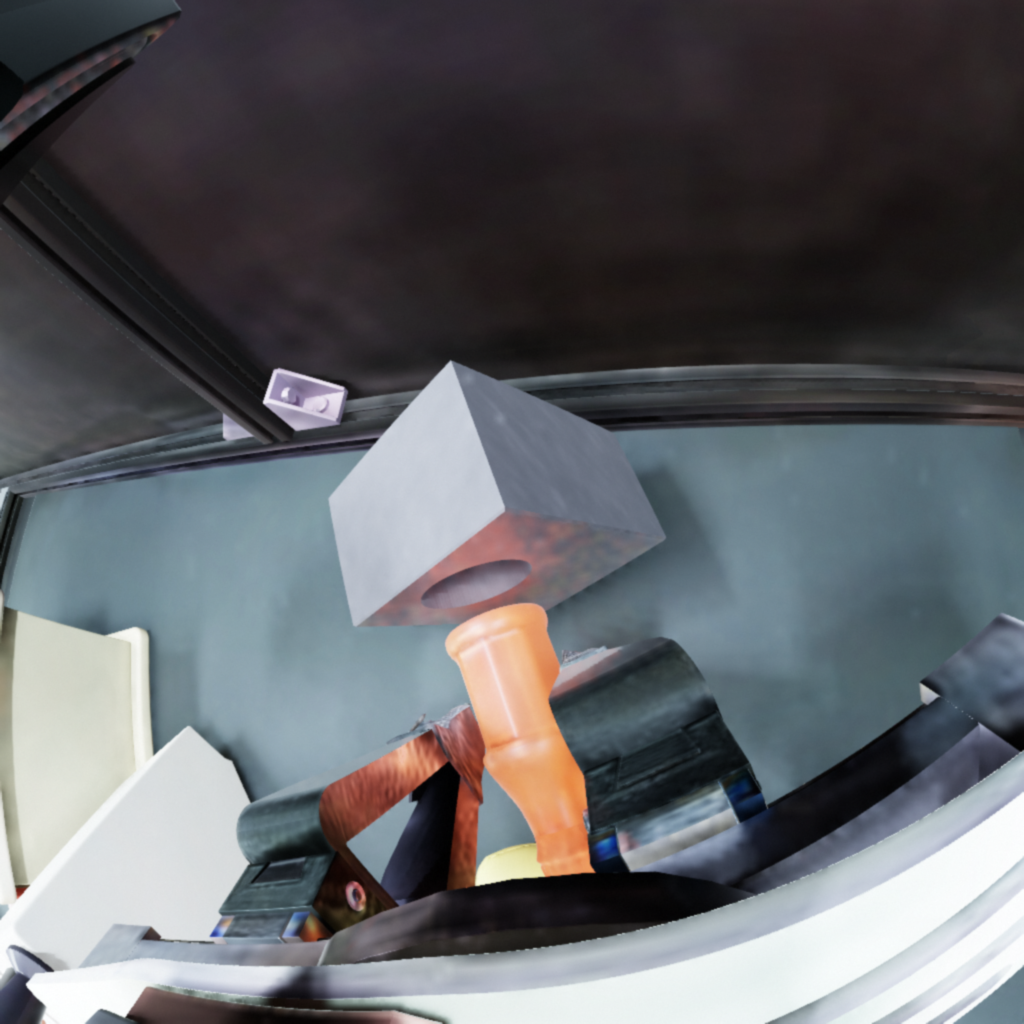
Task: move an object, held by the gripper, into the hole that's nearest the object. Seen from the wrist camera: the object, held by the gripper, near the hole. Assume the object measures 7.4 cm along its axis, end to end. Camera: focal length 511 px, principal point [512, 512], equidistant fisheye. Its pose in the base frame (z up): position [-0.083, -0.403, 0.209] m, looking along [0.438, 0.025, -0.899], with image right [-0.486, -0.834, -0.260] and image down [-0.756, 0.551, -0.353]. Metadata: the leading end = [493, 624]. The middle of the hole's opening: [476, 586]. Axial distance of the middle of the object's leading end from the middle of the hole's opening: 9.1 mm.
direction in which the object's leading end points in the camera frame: [-0.33, -0.82, 0.47]
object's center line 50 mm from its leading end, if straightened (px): [551, 790]
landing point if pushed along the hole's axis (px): [484, 595]
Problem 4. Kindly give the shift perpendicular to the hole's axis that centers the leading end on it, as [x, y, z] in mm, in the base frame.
[-0.3, -1.4, 10.6]
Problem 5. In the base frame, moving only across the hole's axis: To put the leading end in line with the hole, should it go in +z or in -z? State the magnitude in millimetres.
+z, 10.6 mm
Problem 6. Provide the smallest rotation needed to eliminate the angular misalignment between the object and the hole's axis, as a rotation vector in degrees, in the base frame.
[-1, -3, -2]
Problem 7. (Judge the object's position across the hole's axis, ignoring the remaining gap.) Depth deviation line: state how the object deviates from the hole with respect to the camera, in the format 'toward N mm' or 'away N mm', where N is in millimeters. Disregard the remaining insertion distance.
away 10.7 mm
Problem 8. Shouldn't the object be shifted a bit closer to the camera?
Yes
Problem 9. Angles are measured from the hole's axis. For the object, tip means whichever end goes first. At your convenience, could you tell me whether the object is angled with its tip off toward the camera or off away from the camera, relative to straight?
Away
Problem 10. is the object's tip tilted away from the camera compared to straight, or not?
yes
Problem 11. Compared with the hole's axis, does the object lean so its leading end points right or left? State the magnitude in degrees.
left, 1°
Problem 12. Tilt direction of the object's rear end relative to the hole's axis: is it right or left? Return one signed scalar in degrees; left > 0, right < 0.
-1
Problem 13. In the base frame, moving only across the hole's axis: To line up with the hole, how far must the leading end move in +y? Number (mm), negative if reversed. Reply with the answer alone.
-1.4
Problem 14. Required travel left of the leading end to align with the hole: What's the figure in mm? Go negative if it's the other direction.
+1.1
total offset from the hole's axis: 10.7 mm
